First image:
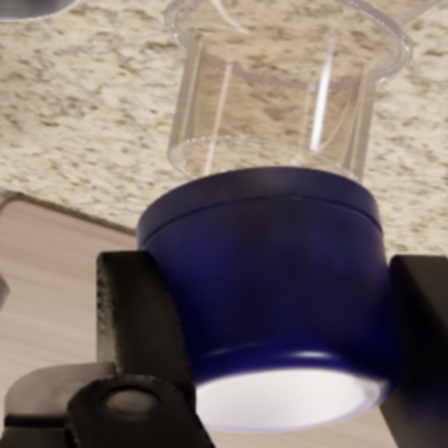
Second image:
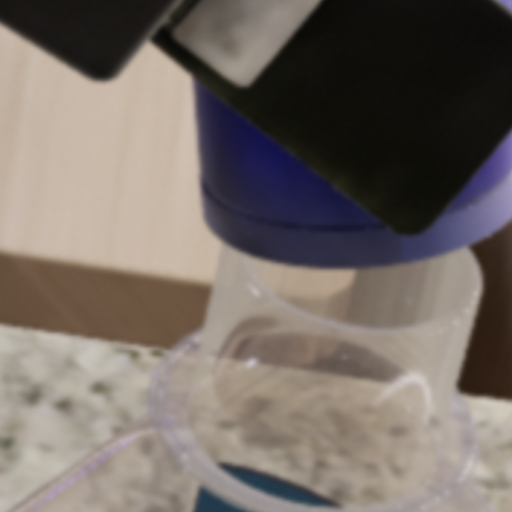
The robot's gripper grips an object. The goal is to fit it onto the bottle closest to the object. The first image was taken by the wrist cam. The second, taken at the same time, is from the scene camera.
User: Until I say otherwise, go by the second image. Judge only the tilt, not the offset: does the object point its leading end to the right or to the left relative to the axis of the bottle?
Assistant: right
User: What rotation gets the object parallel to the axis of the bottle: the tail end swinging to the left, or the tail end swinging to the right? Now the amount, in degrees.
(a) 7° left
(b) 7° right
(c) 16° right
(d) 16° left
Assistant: c
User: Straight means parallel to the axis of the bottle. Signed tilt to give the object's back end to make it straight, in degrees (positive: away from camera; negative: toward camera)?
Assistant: -7°
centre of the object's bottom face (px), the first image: (256, 222)
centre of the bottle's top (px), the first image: (262, 171)
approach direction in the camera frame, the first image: [0.22, -0.91, 0.34]
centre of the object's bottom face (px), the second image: (365, 200)
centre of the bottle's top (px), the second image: (353, 260)
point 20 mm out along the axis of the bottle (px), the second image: (396, 86)
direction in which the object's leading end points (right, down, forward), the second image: [0.04, 0.93, 0.37]
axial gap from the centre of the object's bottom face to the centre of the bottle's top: 7 mm
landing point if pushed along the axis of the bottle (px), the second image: (350, 258)
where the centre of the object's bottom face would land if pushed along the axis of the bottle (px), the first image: (264, 171)
